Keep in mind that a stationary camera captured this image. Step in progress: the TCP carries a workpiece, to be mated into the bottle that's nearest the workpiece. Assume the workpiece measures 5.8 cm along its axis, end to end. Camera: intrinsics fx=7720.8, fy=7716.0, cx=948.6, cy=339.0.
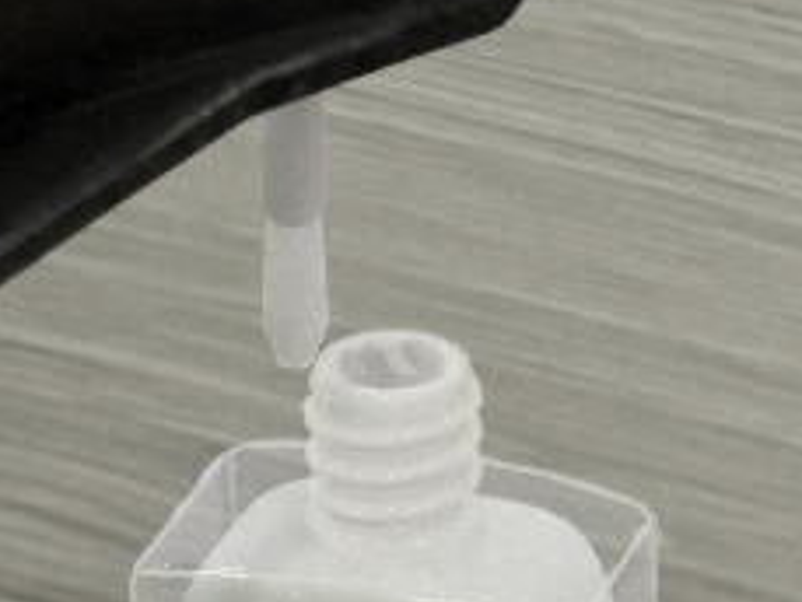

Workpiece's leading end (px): (295, 361)
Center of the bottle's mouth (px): (391, 362)
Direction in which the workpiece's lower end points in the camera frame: [-0.03, 0.85, 0.52]
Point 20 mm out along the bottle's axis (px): (385, 92)

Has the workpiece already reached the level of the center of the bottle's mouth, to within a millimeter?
Yes
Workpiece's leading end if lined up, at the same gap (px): (391, 351)
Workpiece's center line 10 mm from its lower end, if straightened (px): (292, 226)

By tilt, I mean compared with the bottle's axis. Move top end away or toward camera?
away

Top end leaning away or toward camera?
toward

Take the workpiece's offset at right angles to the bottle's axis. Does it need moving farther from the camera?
Yes.

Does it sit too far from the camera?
No.
